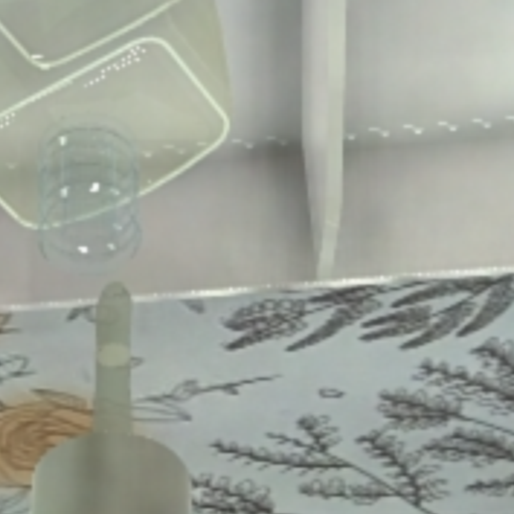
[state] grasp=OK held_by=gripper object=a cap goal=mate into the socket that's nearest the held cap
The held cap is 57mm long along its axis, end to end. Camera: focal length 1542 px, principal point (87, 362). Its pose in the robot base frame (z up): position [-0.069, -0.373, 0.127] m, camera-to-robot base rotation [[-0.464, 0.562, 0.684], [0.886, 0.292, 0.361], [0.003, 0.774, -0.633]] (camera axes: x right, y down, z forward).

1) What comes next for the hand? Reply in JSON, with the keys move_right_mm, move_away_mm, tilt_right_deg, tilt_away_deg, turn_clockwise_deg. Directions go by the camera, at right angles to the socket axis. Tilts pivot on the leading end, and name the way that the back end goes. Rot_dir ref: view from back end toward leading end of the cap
{"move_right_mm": -2.7, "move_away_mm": -2.7, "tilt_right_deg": 1, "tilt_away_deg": 4, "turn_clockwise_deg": 0}
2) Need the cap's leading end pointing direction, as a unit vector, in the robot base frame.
[0.05, 0.05, -1.00]
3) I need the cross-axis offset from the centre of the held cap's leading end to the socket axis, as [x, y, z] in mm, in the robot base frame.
[-1.1, -3.7, 0.0]
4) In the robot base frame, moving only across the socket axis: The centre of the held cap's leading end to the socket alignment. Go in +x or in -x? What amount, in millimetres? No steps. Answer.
-x, 1.1 mm
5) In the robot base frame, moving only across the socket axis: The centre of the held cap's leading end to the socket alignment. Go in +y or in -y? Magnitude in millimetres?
-y, 3.7 mm
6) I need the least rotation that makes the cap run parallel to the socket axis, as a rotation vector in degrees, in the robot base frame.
[-3, 3, 0]
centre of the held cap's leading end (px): (114, 288)
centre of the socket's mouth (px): (89, 245)
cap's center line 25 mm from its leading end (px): (111, 465)
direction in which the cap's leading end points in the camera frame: [0.02, -0.73, 0.68]
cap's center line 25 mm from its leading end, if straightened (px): (117, 475)
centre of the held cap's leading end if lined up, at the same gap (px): (89, 271)
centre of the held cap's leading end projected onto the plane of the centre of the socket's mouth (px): (113, 261)
